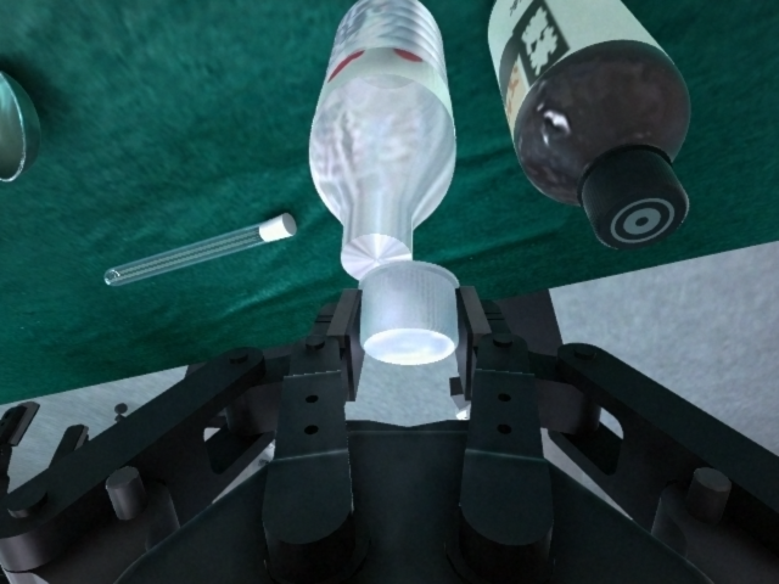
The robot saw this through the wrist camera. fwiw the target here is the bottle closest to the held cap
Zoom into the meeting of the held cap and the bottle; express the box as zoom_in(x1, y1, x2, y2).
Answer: zoom_in(310, 160, 510, 360)
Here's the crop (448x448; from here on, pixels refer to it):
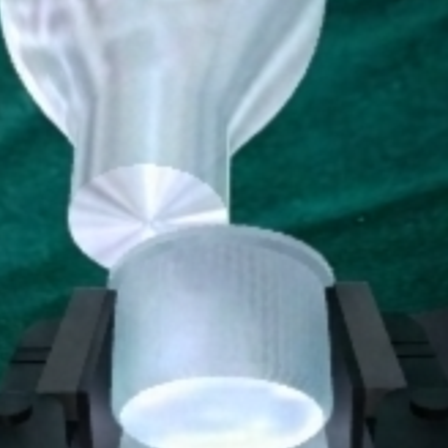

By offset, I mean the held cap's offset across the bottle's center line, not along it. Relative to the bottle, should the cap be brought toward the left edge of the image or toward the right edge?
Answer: It should be brought toward the left edge.

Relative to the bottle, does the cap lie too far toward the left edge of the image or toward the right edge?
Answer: It lies too far toward the right edge.

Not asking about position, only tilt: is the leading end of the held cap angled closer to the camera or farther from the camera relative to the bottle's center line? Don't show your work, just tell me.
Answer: closer

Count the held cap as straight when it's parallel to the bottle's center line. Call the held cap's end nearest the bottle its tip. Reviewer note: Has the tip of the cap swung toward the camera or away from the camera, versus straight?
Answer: The tip has swung 9° toward the camera.

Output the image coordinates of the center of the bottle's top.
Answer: (148, 225)

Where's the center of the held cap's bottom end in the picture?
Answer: (220, 288)

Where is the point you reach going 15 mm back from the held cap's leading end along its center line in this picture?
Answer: (221, 376)

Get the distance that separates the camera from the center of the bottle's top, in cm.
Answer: 16.4 cm

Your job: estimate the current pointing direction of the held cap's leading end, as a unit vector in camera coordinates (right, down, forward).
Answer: [0.02, -0.86, 0.51]

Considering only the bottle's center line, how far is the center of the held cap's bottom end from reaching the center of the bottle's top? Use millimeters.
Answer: 13.5 mm

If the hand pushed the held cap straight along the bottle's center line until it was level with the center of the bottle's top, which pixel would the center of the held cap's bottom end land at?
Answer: (220, 224)

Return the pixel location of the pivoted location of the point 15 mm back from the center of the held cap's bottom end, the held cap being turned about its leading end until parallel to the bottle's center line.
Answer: (221, 368)
